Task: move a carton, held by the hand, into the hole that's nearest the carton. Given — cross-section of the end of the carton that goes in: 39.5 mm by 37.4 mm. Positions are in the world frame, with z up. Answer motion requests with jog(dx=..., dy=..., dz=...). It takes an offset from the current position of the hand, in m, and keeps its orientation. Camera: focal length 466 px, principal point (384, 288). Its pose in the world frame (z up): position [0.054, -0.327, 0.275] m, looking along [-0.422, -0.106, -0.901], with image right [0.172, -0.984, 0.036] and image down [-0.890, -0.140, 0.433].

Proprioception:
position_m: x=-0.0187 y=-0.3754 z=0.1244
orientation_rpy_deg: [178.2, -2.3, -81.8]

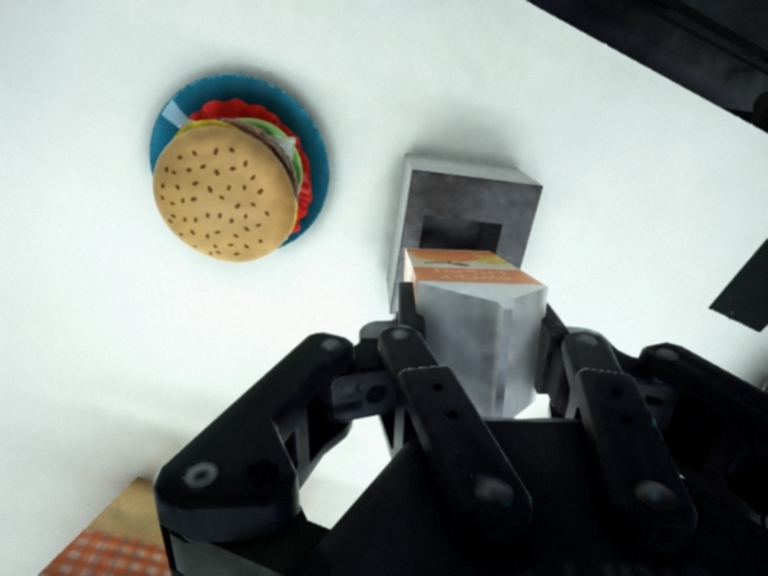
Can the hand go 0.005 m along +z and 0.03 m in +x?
jog(dx=0.0300, dy=0.0000, dz=0.0050)

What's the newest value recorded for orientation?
[178.2, -2.3, -81.8]
